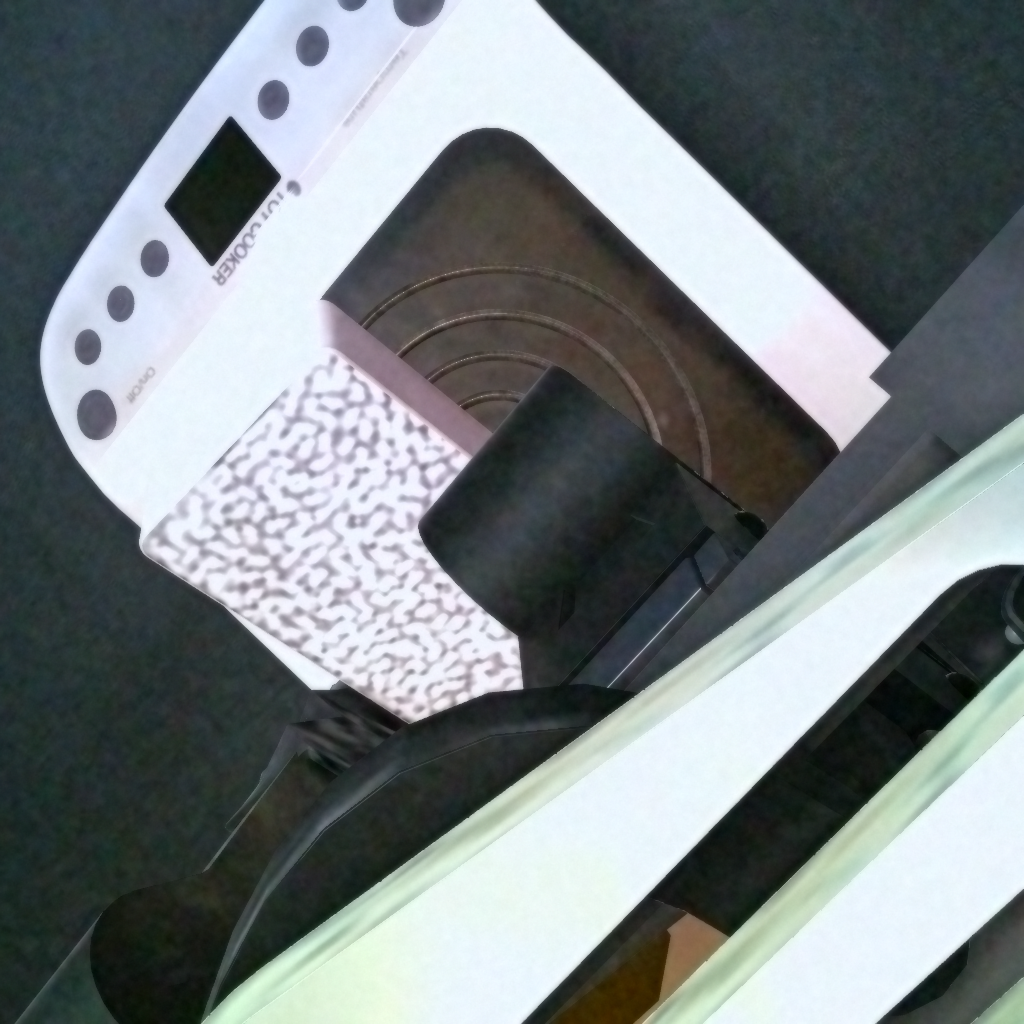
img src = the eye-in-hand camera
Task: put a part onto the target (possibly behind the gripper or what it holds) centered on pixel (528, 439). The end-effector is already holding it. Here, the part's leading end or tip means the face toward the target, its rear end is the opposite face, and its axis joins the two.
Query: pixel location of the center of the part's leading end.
(419, 525)
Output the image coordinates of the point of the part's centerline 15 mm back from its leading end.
(430, 575)
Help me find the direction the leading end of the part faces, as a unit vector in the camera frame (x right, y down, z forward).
[-0.18, -0.46, 0.87]
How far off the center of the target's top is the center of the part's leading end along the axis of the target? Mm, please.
89.7 mm
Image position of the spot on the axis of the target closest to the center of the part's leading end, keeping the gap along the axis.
(402, 568)
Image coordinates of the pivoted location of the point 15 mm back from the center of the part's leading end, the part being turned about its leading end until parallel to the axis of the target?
(387, 556)
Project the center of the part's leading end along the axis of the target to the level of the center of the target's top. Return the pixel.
(541, 408)
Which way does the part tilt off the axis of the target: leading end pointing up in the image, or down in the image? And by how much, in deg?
11° up
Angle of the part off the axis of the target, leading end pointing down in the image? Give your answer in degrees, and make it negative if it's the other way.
-11
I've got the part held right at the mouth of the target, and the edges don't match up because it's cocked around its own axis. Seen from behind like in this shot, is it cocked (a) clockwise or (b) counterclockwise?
a
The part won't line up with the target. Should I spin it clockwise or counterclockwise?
Spin it 2° counterclockwise.
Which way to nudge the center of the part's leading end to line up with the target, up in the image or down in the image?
Down
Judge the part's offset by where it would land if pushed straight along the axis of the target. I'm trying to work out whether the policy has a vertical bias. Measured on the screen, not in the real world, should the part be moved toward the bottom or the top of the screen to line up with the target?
Bottom
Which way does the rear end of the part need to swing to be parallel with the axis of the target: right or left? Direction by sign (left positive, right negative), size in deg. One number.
23
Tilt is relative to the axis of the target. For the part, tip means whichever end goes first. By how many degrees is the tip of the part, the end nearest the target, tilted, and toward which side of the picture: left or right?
23° to the left
